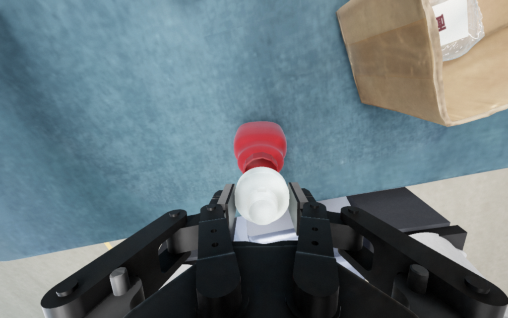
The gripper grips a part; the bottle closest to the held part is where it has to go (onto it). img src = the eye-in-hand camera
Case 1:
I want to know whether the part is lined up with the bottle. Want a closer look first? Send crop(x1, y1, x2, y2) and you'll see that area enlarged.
crop(180, 110, 320, 250)
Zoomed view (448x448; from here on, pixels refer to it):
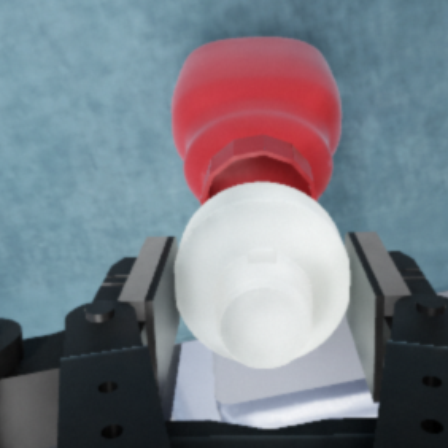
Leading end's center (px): (260, 260)
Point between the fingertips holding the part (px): (262, 281)
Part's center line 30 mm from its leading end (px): (263, 315)
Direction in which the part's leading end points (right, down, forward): [0.02, -0.23, 0.97]
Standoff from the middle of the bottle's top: 34.2 mm
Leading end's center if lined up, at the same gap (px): (261, 267)
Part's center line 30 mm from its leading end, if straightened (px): (263, 338)
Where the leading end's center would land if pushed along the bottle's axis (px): (258, 199)

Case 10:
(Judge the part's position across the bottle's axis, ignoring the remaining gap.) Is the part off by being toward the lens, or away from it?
Toward the lens, 2.1 mm.

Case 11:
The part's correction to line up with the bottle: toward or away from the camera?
Away

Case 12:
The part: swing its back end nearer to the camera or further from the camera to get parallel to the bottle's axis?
Further

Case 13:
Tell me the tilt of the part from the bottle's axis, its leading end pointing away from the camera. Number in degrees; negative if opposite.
10
